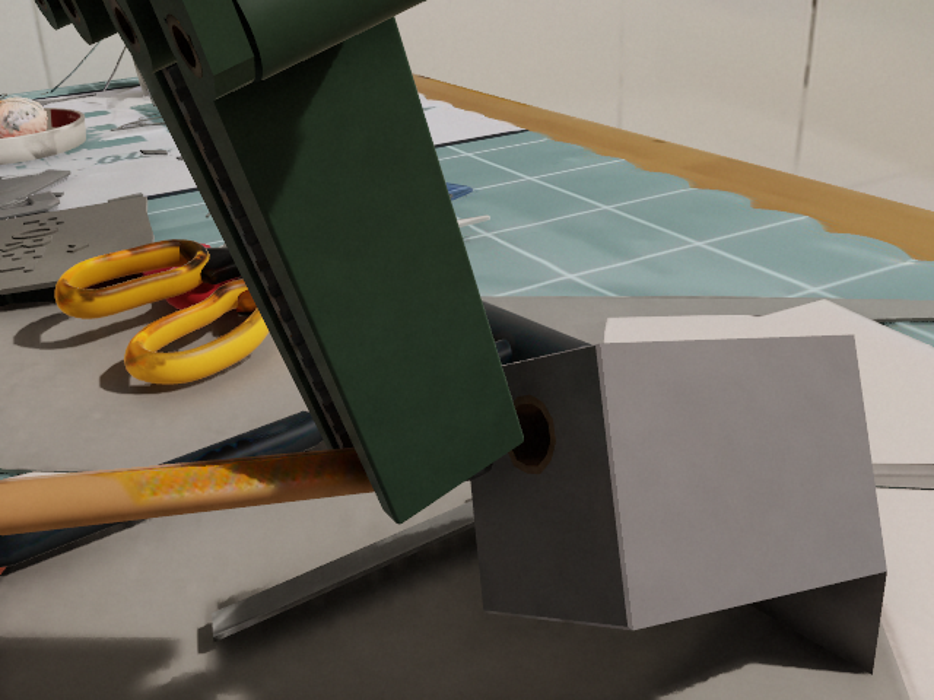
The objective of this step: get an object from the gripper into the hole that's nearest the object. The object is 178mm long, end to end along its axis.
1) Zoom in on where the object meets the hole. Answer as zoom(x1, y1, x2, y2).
zoom(310, 300, 570, 560)
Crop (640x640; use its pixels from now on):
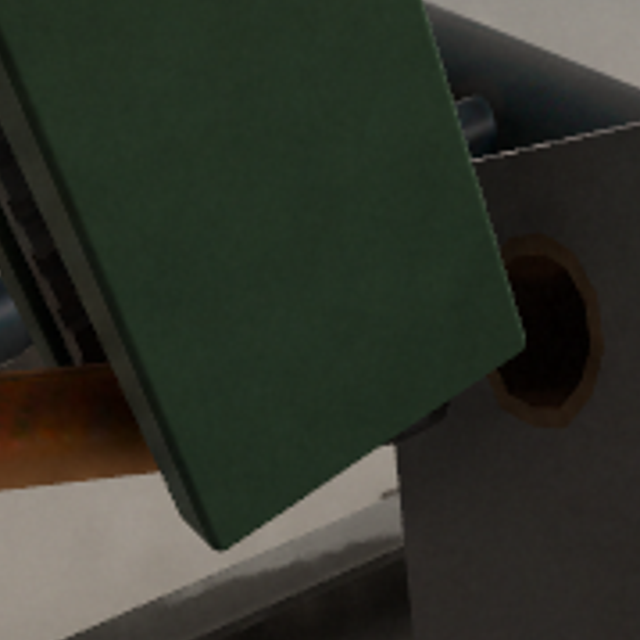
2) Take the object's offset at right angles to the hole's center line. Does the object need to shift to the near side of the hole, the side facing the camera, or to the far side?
near
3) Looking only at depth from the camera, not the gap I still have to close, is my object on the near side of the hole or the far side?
It's on the far side.
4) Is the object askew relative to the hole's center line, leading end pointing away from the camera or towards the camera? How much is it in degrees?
0°
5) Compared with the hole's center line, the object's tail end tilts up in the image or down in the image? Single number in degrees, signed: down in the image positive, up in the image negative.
0
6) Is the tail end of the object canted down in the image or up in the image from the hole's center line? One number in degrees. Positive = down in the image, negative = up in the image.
0
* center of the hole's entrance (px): (536, 332)
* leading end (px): (425, 386)
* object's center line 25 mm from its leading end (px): (84, 419)
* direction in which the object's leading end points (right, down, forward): [0.84, -0.02, 0.54]
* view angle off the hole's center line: 54°
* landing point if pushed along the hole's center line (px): (505, 378)
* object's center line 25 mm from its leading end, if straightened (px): (85, 422)
